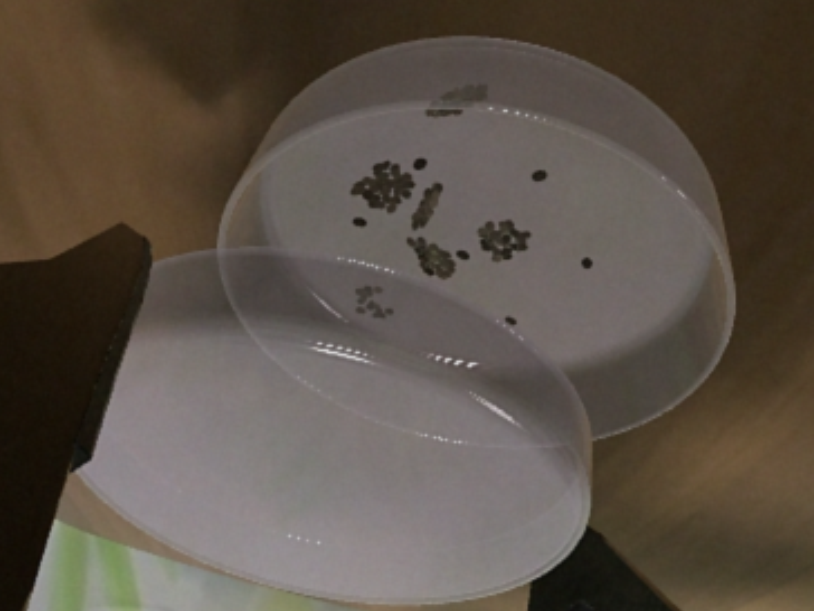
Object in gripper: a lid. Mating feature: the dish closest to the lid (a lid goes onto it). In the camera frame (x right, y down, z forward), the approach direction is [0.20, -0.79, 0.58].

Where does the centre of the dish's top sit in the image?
x=468, y=322

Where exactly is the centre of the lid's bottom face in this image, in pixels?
x=322, y=442

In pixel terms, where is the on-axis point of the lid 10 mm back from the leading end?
x=310, y=492

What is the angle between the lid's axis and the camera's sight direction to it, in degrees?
60°

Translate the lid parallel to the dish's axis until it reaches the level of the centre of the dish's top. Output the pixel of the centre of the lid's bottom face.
x=348, y=352

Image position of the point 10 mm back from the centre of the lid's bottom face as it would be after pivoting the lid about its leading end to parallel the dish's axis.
x=307, y=493

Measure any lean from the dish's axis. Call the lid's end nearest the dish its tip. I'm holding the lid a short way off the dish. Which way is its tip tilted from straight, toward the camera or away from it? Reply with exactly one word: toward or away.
away

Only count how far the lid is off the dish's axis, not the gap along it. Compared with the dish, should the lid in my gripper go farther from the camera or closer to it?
It should go closer to the camera.

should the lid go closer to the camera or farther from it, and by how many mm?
closer to the camera, 17.5 mm

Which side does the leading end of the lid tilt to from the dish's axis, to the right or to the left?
Left

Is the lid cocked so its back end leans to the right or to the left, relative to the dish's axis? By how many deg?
Right, 3°

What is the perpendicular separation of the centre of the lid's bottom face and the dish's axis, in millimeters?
26.1 mm
